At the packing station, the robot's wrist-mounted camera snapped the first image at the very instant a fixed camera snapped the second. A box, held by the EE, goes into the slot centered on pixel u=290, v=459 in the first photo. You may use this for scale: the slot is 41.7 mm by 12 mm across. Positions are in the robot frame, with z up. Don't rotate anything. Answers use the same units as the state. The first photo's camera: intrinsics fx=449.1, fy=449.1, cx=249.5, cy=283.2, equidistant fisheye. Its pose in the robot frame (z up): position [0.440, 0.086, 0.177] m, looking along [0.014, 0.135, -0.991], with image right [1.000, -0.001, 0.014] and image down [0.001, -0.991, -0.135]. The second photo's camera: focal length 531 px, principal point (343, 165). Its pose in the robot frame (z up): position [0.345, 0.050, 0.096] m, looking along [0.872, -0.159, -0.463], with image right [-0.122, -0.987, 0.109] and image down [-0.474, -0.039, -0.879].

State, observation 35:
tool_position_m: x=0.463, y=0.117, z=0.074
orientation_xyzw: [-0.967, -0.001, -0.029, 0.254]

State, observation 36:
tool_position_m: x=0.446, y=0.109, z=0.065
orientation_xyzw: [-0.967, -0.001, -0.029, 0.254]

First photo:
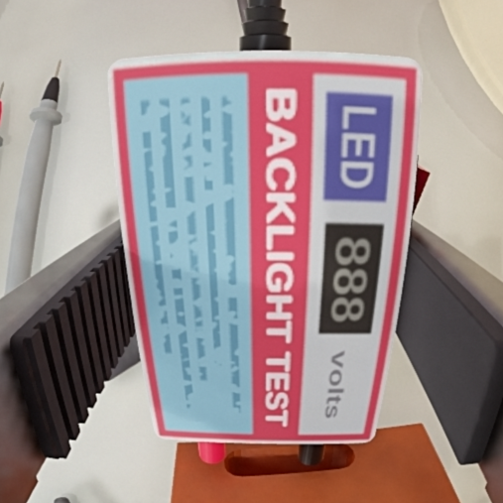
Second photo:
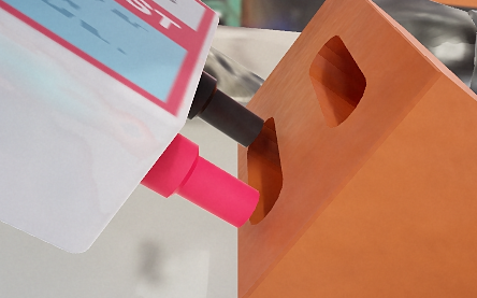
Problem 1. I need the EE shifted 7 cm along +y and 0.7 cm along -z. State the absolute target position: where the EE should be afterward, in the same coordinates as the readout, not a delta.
x=0.446, y=0.179, z=0.058
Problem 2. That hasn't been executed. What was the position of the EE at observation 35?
x=0.463, y=0.117, z=0.074
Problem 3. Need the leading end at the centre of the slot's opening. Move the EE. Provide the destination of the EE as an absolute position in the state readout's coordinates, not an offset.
x=0.455, y=0.106, z=0.061
